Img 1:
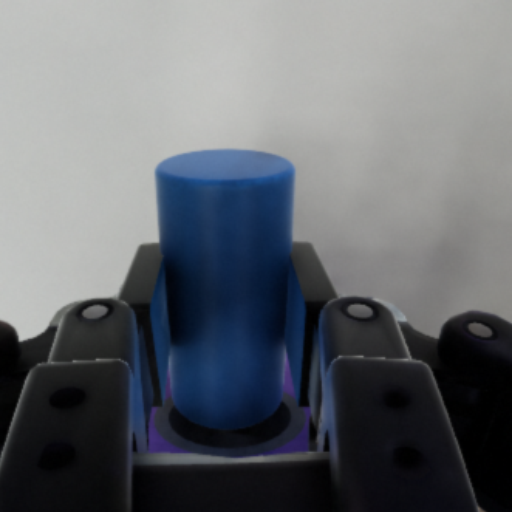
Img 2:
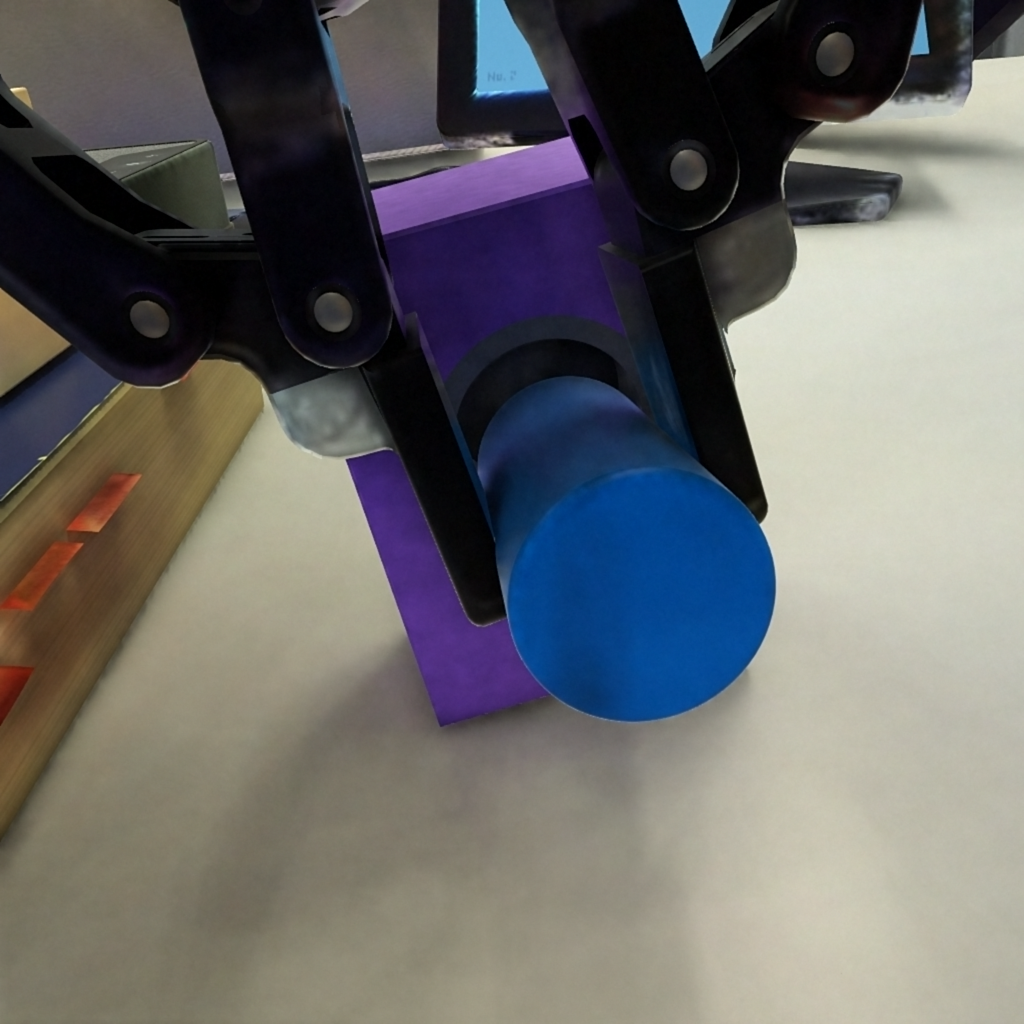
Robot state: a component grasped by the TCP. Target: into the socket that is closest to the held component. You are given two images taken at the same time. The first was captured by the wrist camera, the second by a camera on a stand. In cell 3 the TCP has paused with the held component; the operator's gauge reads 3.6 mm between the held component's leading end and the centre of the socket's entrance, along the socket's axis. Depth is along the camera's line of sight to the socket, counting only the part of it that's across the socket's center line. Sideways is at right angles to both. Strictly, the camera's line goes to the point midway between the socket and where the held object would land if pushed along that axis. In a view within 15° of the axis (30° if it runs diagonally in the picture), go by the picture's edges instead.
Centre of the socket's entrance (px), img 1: [229, 414]
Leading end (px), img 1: [227, 393]
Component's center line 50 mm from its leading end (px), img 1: [225, 209]
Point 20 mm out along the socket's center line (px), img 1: [228, 341]
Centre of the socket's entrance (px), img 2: [549, 431]
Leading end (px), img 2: [565, 463]
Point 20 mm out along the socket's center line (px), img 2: [576, 484]
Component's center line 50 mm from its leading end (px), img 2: [625, 568]
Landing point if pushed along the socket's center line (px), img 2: [561, 454]
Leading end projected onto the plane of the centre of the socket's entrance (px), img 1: [227, 405]
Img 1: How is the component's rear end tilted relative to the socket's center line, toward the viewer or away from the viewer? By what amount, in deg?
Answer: Toward, 12 degrees
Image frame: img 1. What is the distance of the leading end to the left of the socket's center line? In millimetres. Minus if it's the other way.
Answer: 0.6
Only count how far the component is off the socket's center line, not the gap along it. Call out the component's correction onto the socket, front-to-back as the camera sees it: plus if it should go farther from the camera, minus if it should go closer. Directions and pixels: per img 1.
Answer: -4.8 mm
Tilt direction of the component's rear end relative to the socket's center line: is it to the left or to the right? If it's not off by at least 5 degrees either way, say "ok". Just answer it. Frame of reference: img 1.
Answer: ok
